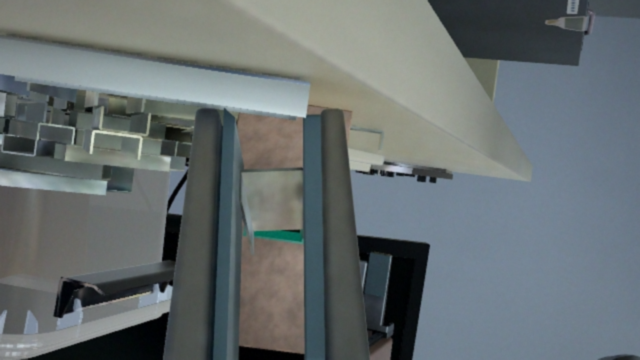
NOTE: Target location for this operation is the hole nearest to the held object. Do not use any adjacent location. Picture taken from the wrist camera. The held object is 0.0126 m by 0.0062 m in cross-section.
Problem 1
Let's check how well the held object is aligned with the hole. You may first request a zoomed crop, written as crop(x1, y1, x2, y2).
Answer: crop(170, 130, 400, 360)
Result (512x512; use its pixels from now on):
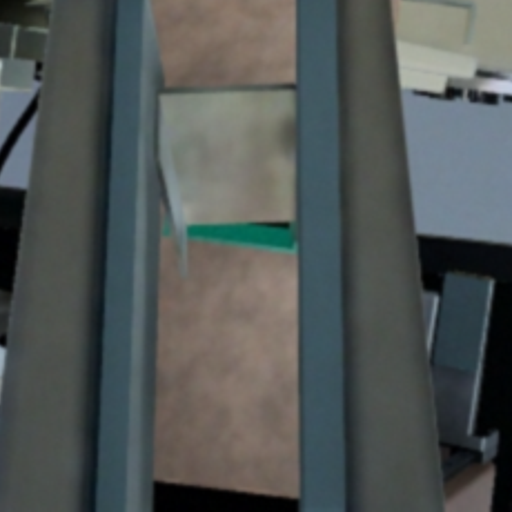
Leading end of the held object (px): (241, 245)
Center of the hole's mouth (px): (237, 208)
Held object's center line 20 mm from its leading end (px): (234, 181)
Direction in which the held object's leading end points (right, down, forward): [-0.02, 0.38, 0.93]
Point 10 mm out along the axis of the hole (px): (236, 217)
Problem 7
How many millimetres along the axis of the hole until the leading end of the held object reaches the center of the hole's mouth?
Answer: Unclear from nearly end-on: probably 6 to 25 mm. A look from the side would help.
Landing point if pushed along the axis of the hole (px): (242, 233)
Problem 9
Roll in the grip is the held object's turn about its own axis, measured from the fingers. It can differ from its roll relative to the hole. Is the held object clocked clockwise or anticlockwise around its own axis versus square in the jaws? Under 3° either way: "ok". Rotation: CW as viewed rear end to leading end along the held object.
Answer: ok
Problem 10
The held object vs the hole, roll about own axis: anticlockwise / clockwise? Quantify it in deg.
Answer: 10° anticlockwise
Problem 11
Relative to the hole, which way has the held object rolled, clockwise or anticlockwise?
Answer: Anticlockwise
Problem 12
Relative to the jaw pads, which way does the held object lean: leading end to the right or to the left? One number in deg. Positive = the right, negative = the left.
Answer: 0
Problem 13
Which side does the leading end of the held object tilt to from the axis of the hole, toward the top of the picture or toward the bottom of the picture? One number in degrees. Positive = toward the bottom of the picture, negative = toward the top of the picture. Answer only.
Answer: 24
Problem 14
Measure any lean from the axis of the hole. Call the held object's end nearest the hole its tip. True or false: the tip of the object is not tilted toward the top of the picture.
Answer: True
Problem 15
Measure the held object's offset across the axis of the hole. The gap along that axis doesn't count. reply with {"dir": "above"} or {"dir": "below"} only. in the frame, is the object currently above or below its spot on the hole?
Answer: {"dir": "below"}
